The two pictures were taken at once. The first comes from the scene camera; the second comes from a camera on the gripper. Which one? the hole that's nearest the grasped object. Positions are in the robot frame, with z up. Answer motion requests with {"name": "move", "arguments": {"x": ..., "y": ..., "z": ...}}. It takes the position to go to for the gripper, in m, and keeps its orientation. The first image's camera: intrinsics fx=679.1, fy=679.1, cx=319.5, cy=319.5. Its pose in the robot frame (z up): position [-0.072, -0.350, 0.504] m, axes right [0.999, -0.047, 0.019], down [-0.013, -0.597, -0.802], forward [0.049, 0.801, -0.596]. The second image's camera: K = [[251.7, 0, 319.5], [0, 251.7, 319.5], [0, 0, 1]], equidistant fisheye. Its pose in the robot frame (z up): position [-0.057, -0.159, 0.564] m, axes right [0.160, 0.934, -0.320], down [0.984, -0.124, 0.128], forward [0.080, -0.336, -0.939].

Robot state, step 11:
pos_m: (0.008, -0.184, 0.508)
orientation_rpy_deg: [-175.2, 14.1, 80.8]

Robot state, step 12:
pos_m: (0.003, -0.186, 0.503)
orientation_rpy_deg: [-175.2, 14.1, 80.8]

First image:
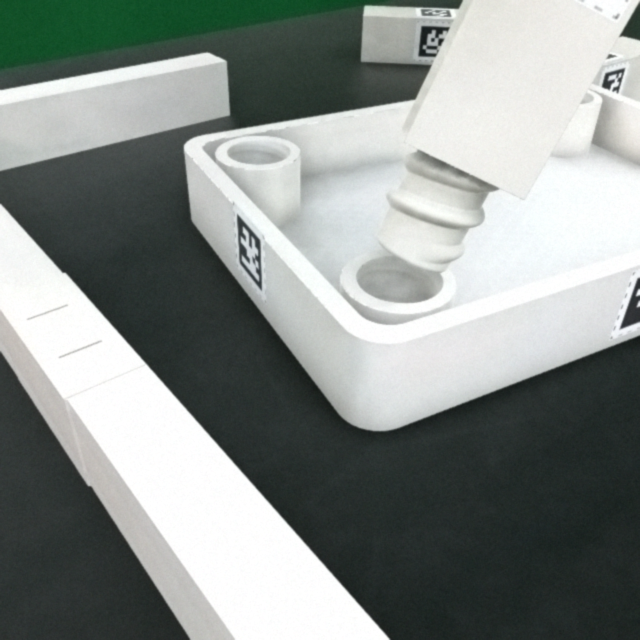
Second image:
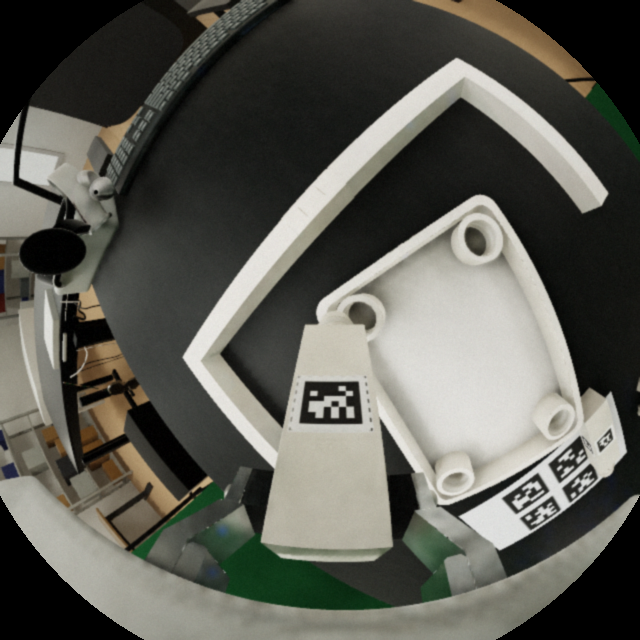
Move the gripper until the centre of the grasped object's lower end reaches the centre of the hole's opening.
{"name": "move", "arguments": {"x": 0.004, "y": -0.174, "z": 0.488}}
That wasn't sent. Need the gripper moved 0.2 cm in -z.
{"name": "move", "arguments": {"x": 0.003, "y": -0.186, "z": 0.501}}
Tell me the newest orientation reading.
[-175.2, 14.1, 80.8]
